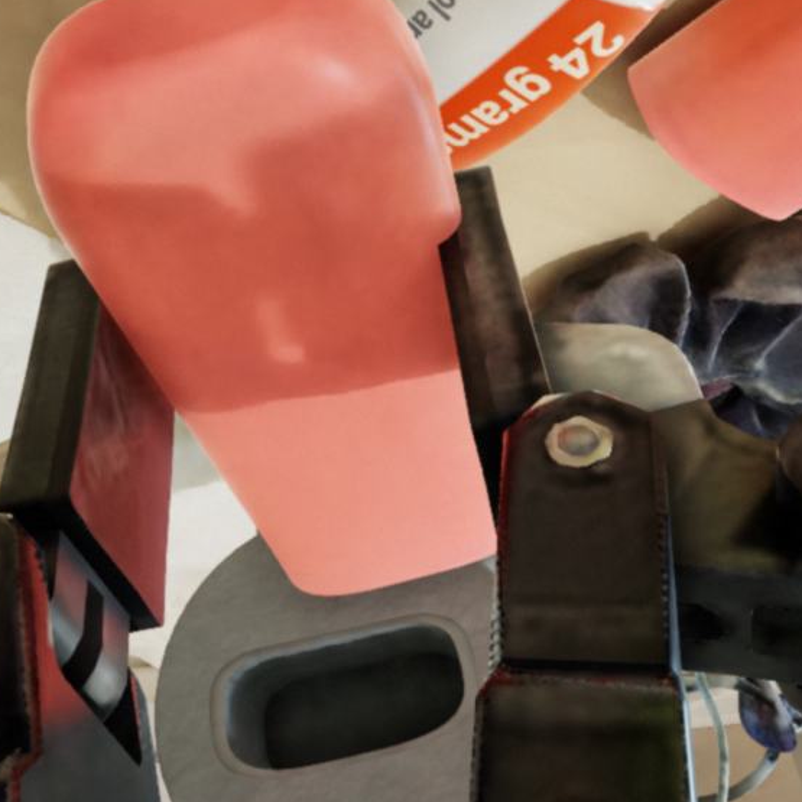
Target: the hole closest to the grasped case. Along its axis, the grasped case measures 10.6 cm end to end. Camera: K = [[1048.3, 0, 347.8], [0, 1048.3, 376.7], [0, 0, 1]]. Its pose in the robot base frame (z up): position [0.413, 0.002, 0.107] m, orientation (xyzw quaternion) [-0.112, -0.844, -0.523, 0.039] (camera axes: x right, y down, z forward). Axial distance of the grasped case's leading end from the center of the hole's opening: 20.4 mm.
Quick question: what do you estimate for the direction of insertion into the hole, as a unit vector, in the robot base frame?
[-0.03, 1.00, 0.00]
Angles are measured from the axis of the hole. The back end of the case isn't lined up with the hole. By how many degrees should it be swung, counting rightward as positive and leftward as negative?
+2.5°
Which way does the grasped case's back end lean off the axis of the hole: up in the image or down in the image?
up
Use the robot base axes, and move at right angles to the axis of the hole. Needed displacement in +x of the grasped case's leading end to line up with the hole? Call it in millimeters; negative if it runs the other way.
19
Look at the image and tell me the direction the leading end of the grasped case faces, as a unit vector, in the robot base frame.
[-0.05, 0.99, 0.09]
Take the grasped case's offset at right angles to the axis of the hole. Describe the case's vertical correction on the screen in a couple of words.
Move it down
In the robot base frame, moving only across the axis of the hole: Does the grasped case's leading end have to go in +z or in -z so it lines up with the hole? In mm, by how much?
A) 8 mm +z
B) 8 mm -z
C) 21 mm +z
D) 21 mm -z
C
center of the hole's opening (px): [342, 696]
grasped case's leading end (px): [406, 525]
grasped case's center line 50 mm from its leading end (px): [338, 373]
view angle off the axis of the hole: 13.3°
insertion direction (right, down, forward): [0.17, 0.42, 0.89]
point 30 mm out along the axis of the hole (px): [306, 666]
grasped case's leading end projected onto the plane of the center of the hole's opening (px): [420, 558]
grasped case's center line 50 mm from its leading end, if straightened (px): [354, 403]
